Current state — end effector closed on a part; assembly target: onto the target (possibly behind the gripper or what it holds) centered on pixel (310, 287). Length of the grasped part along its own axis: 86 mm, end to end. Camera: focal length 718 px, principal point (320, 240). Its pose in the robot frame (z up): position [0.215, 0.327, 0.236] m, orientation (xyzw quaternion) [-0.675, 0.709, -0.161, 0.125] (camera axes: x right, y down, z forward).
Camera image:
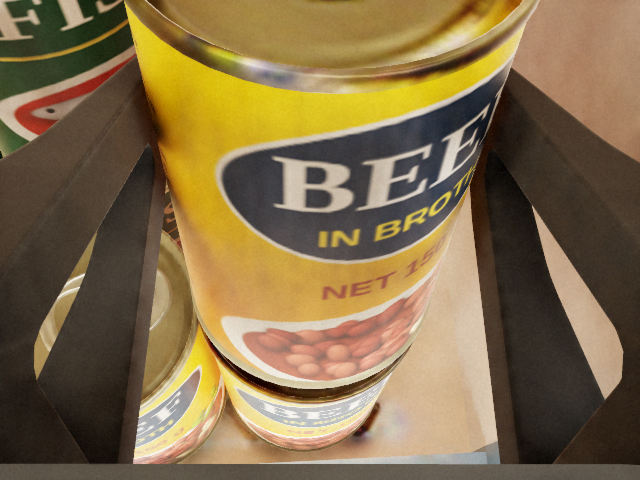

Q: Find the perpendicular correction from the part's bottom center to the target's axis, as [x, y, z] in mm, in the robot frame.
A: [0.2, 0.1, 0.0]
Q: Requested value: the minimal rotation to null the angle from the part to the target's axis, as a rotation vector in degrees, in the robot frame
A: [0, -9, 0]
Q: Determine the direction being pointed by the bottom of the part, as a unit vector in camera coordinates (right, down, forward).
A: [-0.04, 0.54, 0.84]
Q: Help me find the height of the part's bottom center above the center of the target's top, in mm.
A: 8
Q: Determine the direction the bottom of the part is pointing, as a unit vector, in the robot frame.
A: [-0.16, 0.00, -0.99]
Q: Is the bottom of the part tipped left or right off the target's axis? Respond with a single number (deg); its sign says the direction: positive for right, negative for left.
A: 0.9
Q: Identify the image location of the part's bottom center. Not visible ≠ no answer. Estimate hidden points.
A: (311, 275)
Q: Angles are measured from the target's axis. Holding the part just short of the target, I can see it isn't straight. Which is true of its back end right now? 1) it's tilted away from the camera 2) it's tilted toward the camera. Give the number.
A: 1
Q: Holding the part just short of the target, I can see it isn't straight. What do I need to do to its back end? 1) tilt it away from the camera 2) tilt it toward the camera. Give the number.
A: 2
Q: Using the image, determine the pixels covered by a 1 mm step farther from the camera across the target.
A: 4.1
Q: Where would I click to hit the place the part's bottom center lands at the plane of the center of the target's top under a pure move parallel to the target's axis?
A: (310, 288)
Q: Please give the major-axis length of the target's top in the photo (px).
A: 230
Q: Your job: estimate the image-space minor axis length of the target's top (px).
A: 217
